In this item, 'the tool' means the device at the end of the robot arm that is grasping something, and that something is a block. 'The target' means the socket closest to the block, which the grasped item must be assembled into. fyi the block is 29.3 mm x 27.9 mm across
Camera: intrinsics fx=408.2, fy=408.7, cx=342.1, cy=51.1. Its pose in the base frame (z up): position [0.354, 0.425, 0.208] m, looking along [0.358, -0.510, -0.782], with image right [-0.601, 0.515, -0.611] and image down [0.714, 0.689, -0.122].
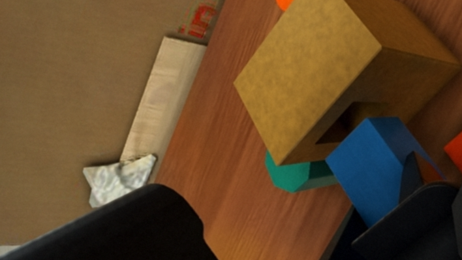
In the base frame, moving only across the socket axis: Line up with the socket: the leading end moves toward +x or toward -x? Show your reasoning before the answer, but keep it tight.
Move to the right ≈ 0.2 mm, along [-0.87, 0.00, -0.50]
Move further from the camera ≈ 2.2 mm, along [0.50, 0.00, -0.87]
x: 0.2 × -0.87 + 2.2 × 0.5 = 0.9 mm
So: +x
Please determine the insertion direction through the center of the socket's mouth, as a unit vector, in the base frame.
[0.00, -1.00, 0.00]
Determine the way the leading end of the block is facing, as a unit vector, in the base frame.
[-0.01, -1.00, 0.05]
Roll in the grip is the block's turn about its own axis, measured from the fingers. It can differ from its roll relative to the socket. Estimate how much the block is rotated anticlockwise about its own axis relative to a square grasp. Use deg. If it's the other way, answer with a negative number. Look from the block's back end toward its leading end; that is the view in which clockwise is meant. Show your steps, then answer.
Across its leading end, its midline runs from (342, 156) to (383, 116)
Square in the fingers, that would run from (343, 155) to (382, 116)
So it's rolled about 1° clockwise
So: -1
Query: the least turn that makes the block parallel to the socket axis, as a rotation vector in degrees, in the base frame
[3, 0, 0]
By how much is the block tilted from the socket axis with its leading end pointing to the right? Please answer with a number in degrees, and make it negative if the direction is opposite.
-1
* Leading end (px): (362, 136)
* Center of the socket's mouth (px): (353, 122)
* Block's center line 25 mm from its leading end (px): (396, 184)
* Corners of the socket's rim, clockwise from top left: (353, 101), (390, 102), (354, 140), (314, 144)
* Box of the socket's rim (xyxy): [314, 101, 390, 144]
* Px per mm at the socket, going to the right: 2.2
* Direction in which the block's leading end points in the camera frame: [-0.54, -0.70, 0.46]
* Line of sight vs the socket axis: 68°
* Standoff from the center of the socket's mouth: 8.6 mm
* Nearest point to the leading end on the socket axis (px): (363, 137)
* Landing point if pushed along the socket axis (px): (352, 121)
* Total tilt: 3°
